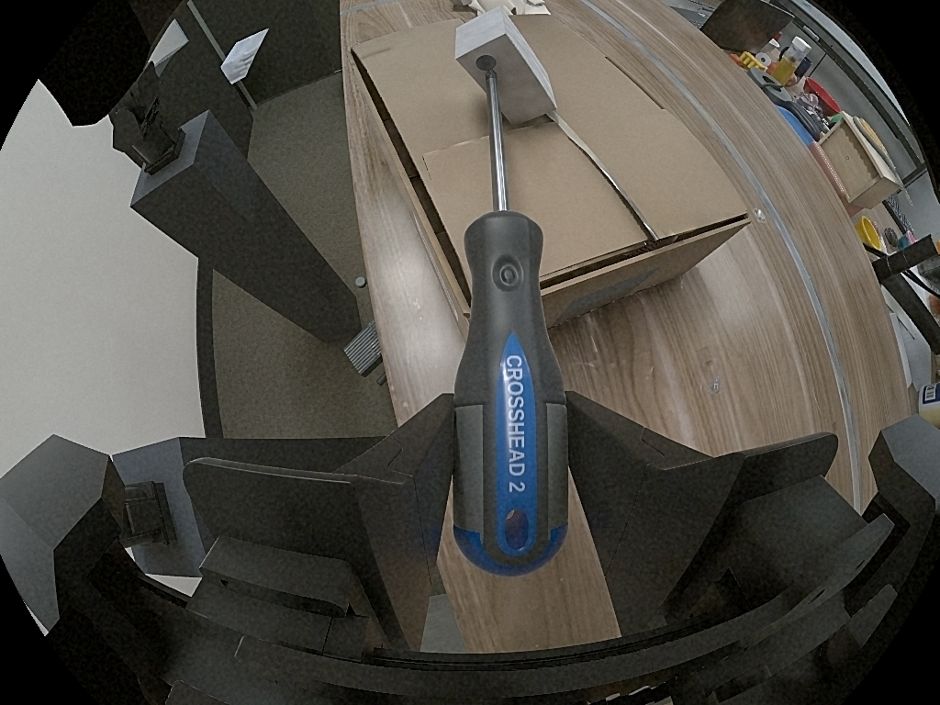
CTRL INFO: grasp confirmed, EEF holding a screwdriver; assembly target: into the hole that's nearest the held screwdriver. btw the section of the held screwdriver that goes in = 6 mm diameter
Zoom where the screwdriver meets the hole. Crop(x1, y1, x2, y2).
crop(440, 20, 540, 120)
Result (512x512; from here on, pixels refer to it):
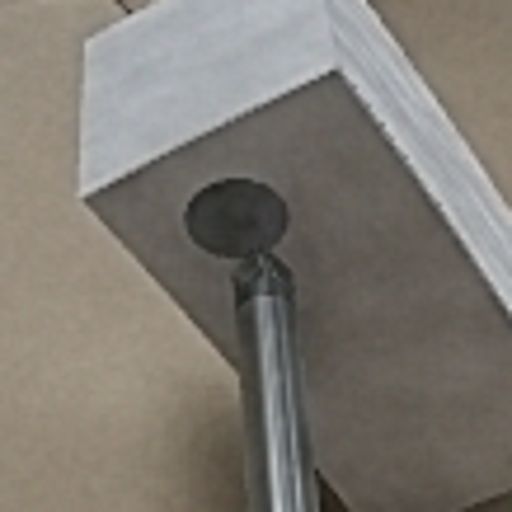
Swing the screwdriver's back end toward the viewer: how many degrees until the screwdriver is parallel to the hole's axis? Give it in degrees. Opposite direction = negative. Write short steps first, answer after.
If it were straight, the screwdriver would be seen about 31° from end-on
It's seen about 31° from end-on
Its back end leans 31 - 31 = 0°
Answer: 0
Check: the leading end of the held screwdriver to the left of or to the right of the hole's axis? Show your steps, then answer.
Leading end at [260, 250], hole at [236, 219]
Gap along the axis ≈ 3.0 mm
Pushed straight in, it lands at [258, 236]
Its miss has a component of 20.2 px to the right
Scale that way ≈ 9.92 px/mm
Offset = 20.2 / 9.92 = 2.0 mm
Answer: right
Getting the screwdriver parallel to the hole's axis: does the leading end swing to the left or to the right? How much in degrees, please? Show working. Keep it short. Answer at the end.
Leading end at [260, 250]
30 mm back along its center line: [274, 408]
If it were straight, that would be at [275, 410]
The difference has a component of 0.7 px to the left
At about 11.13 px/mm, that's 0.7 / 11.13 = 0.1 mm
Its back end leans asin(0.1 / 30) = 0° that way
Answer: 0 deg
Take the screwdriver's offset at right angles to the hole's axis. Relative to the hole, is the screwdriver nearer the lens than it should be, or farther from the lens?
Farther
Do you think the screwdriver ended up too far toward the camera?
No
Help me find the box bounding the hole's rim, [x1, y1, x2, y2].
[184, 178, 289, 258]
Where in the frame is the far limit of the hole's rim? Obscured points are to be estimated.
[240, 259]
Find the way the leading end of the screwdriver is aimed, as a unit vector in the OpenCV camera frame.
[-0.01, -0.97, 0.23]
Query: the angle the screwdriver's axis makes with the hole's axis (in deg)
0
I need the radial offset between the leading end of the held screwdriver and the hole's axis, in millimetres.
3.2
